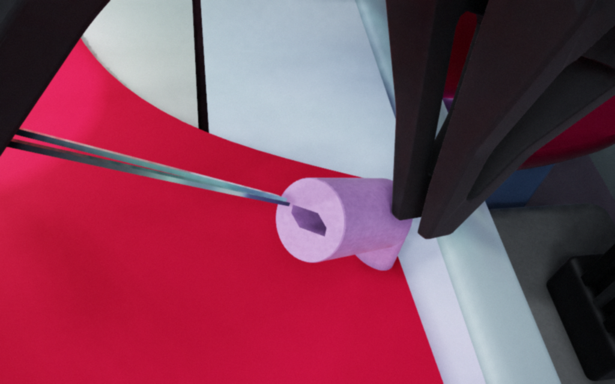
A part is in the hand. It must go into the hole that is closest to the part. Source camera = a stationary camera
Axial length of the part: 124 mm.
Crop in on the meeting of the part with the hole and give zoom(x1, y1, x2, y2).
zoom(190, 130, 360, 300)
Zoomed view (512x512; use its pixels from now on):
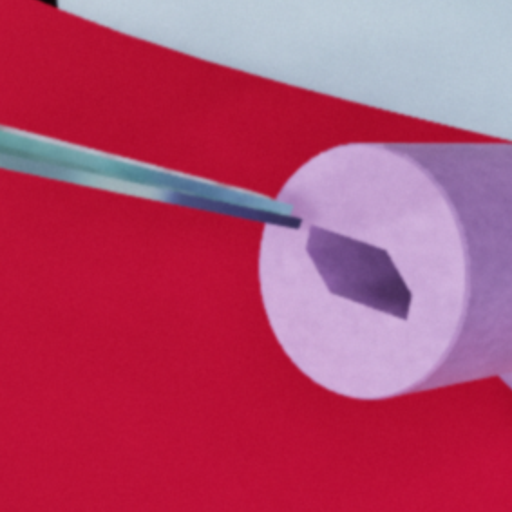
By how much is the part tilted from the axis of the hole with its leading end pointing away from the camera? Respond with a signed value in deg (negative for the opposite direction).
3
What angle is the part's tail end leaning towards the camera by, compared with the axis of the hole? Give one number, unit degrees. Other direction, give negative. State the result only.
3
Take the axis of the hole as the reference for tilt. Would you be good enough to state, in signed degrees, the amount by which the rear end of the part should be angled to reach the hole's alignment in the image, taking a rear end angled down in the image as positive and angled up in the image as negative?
+9°
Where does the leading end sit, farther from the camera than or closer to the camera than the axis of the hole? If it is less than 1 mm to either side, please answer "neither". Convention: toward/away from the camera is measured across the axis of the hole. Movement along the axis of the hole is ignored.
Farther
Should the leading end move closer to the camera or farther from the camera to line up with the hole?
Closer
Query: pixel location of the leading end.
[276, 210]
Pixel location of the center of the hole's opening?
[357, 271]
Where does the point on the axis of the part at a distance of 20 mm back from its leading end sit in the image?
[130, 175]
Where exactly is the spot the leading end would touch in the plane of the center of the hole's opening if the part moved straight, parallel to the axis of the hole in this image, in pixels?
[306, 209]
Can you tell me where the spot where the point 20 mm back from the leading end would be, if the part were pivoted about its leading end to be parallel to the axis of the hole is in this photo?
[121, 217]
